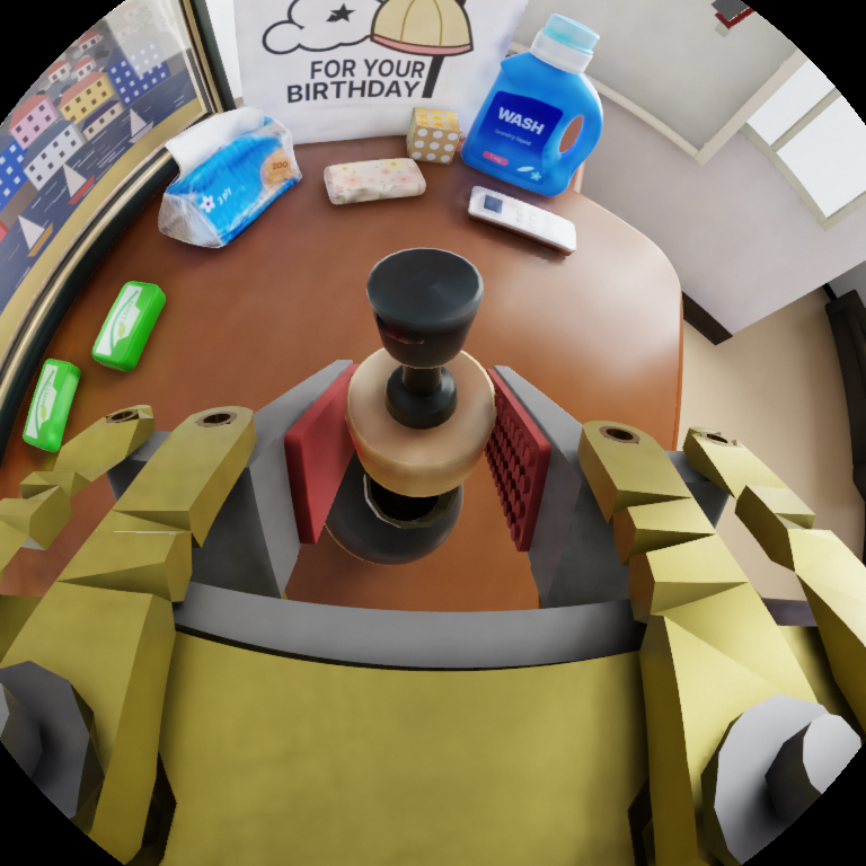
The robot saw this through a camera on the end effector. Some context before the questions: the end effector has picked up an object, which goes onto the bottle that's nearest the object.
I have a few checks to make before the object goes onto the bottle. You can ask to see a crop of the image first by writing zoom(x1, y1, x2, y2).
zoom(240, 220, 600, 580)
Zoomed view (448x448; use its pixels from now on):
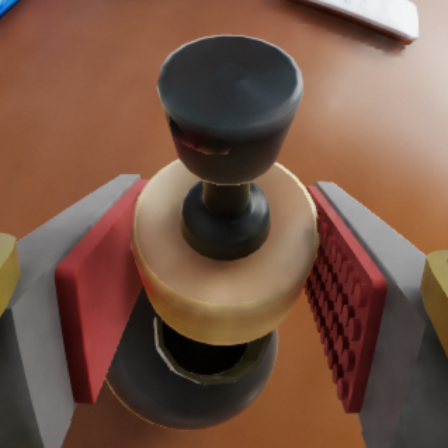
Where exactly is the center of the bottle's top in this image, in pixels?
(214, 326)
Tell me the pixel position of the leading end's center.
(223, 270)
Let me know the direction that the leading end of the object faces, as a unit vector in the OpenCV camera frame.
[-0.05, 0.44, 0.90]
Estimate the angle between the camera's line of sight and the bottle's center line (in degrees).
10.6
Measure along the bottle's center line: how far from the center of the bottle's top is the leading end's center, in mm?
Hard to tell when looking along the axis: about 9 to 22 mm. A look from the side would settle it.
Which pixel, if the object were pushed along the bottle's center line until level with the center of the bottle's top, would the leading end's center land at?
(211, 283)
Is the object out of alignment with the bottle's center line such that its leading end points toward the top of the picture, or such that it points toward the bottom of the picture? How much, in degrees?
13.7° down
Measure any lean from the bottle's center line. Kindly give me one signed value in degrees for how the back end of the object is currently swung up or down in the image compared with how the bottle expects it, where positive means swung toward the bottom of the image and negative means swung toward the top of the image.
-13.7°
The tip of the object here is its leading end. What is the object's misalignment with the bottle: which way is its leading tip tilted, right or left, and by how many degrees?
Right, 9.6 degrees
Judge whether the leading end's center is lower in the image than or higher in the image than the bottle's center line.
Higher
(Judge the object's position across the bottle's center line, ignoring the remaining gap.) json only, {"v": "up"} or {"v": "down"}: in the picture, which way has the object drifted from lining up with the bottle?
{"v": "up"}
